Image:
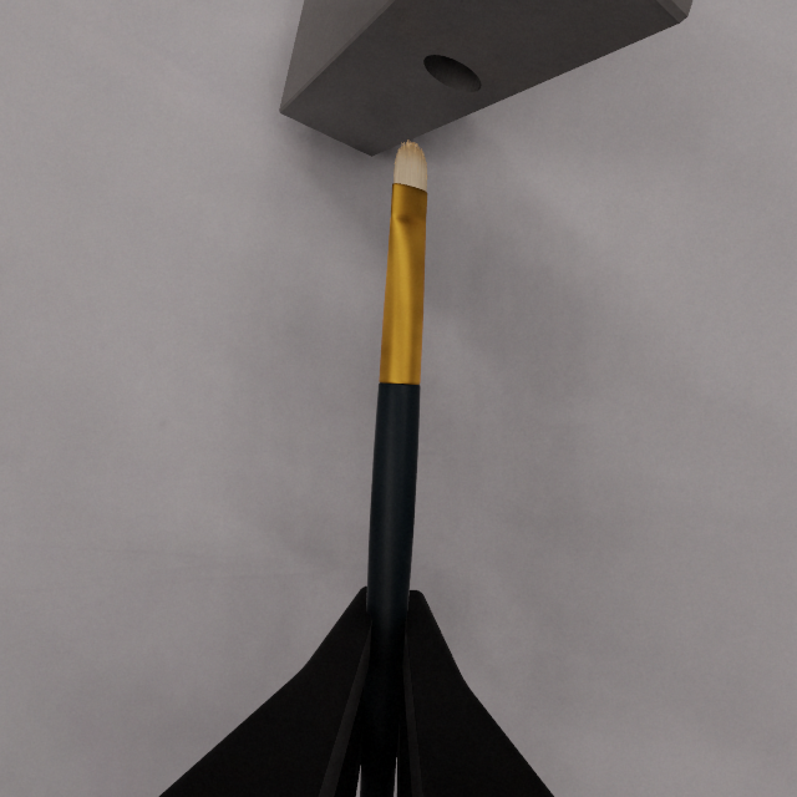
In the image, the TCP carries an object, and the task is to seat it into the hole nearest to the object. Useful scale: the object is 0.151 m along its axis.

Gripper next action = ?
Tilt the object's back end 12° to the left and 5° away from the viewer, pivoting on its leading end. Move the object 3.7 mm to the right and 1.7 mm away from the viewer. Then slide it straight in.
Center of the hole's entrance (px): (452, 74)
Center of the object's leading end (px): (413, 140)
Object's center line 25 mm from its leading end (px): (405, 284)
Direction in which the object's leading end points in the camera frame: [0.05, -1.00, -0.05]
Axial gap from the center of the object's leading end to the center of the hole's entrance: 13.1 mm
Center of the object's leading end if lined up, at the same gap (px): (432, 150)
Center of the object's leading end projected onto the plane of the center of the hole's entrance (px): (433, 62)
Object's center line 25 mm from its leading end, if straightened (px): (376, 281)
